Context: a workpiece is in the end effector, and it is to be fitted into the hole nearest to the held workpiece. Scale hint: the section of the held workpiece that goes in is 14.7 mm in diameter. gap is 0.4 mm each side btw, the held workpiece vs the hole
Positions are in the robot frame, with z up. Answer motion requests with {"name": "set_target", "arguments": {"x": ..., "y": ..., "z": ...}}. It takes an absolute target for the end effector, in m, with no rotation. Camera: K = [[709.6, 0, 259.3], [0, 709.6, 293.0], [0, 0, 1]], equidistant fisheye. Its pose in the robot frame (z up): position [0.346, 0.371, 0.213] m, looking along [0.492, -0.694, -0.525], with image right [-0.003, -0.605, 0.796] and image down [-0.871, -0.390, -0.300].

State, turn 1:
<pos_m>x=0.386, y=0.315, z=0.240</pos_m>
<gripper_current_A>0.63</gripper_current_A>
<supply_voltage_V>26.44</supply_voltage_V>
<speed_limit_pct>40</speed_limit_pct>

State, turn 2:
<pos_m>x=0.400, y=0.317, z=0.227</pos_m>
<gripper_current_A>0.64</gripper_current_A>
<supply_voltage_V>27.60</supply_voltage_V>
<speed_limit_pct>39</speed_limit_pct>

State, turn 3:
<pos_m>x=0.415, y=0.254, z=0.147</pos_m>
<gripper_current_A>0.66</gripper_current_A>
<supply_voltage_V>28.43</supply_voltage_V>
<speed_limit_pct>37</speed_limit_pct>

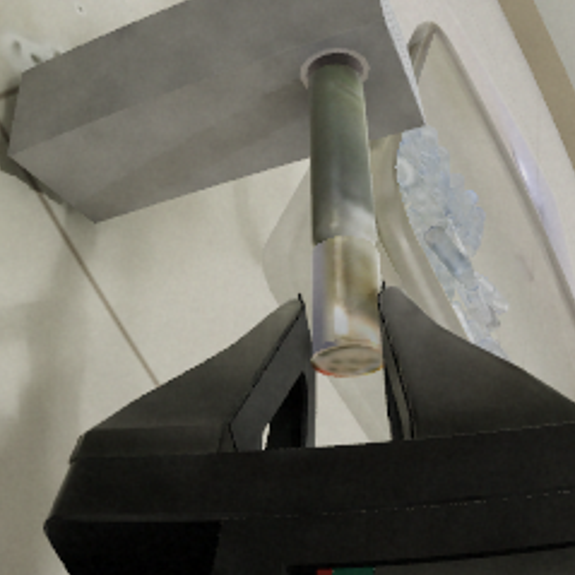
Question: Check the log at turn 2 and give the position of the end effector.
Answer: x=0.400, y=0.317, z=0.227

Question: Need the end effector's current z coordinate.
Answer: 0.147 m

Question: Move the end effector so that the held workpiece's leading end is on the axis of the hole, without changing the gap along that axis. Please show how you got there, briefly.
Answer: Now at x=0.415, y=0.254, z=0.147
Move by x=0.000, y=0.002, z=0.001
x: 0.415 + 0.000 = 0.415
y: 0.254 + 0.002 = 0.256
z: 0.147 + 0.001 = 0.148
Answer: {"name": "set_target", "arguments": {"x": 0.415, "y": 0.256, "z": 0.148}}

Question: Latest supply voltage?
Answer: 28.43 V
